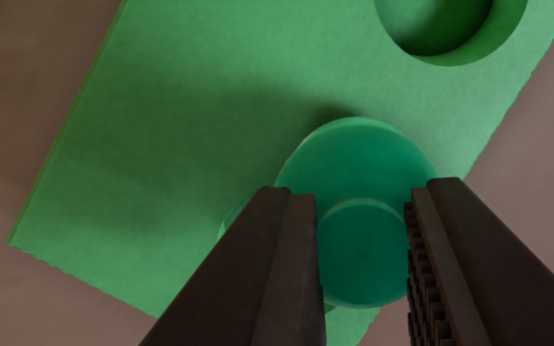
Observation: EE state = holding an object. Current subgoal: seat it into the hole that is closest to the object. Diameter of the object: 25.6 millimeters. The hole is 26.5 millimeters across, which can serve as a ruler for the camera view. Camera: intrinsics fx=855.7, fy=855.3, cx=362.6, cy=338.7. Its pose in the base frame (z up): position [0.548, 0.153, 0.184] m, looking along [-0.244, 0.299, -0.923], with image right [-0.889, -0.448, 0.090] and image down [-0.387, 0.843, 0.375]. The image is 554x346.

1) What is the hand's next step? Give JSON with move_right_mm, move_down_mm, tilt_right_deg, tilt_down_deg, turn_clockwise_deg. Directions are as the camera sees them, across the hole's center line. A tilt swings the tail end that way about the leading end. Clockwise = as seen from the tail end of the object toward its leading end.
{"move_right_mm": -11.4, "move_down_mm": 14.0, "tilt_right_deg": 4, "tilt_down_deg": 1, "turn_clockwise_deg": 0}

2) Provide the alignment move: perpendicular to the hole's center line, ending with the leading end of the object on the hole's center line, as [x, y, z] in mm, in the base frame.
[3.8, 17.7, 0.0]

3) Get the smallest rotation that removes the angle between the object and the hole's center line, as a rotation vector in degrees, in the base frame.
[1, -4, 0]

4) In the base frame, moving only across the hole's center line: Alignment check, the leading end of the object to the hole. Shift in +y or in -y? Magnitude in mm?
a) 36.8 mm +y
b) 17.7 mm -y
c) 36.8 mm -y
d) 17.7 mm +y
d

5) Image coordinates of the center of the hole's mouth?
[289, 255]

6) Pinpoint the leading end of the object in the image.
[356, 189]

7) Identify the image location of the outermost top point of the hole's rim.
[287, 182]

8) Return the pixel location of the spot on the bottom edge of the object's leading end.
[356, 258]

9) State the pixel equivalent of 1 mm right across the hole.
5.5

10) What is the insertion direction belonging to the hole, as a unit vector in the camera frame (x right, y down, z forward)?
[-0.09, -0.37, 0.92]

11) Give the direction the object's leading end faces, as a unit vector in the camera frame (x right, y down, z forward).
[-0.03, -0.36, 0.93]

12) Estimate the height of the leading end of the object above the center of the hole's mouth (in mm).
10.4 mm

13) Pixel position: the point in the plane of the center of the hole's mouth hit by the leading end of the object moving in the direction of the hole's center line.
[351, 176]
